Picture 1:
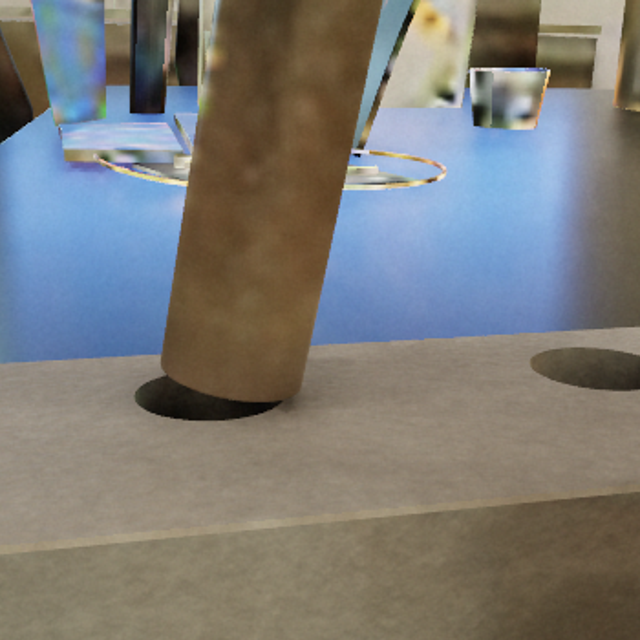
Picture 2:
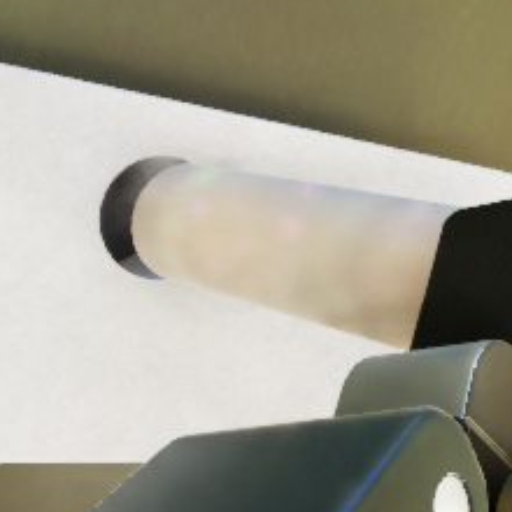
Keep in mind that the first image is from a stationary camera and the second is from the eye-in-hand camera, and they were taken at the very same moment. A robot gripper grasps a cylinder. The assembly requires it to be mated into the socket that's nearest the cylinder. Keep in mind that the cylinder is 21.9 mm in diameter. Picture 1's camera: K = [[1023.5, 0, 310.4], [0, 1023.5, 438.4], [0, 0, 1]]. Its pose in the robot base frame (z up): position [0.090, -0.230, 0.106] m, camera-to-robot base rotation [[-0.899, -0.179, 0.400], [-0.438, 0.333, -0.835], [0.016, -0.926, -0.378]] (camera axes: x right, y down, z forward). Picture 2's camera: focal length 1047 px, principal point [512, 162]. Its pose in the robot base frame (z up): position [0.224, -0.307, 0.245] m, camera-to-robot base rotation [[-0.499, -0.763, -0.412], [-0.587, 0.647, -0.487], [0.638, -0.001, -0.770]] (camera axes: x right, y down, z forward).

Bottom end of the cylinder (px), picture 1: [231, 374]
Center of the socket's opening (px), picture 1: [210, 393]
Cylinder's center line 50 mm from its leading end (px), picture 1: [293, 31]
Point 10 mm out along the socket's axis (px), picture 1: [208, 331]
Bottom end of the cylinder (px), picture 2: [185, 221]
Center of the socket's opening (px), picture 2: [162, 217]
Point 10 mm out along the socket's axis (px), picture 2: [183, 219]
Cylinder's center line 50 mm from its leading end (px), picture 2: [361, 262]
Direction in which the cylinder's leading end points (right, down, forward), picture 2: [-0.75, -0.09, 0.66]
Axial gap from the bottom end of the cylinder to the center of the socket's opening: 3.0 mm
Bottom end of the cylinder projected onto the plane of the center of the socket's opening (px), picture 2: [179, 221]
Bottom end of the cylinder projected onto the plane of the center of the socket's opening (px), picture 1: [231, 392]

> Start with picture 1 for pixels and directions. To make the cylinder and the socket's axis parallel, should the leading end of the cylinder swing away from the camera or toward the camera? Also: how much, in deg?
Toward, 2 degrees

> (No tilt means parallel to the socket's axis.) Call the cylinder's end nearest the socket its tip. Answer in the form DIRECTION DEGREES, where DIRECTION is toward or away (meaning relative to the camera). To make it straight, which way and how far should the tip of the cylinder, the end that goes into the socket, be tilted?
toward 2

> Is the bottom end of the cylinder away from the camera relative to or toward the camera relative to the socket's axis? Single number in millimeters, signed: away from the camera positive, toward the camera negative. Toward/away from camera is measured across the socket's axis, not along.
0.3

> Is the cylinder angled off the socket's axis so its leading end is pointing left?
Yes

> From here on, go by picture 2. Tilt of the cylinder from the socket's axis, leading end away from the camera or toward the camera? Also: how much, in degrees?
Toward, 10 degrees

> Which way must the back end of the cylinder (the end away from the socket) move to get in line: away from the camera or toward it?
Toward it
